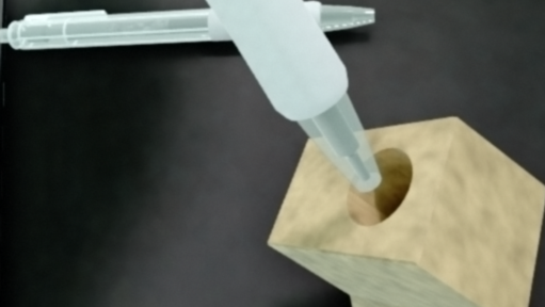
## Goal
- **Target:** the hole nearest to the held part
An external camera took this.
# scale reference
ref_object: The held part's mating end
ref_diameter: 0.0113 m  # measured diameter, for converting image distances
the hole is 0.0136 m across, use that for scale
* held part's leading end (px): (368, 182)
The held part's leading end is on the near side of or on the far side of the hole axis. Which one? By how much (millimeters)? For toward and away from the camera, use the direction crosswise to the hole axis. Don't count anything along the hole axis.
0.7 mm to the near side
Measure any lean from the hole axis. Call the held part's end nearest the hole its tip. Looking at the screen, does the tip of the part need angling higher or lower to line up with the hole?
Higher
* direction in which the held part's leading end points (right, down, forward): [0.53, 0.80, 0.26]
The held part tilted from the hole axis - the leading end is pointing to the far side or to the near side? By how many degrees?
3 deg to the far side
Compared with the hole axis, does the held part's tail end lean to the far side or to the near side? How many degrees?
3 deg to the near side
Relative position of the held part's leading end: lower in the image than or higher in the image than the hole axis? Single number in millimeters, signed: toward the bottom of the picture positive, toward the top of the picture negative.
+0.4
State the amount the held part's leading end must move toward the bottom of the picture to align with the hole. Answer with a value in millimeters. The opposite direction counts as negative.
-0.4
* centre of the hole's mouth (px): (378, 185)
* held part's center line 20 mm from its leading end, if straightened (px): (270, 114)
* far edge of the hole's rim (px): (356, 171)
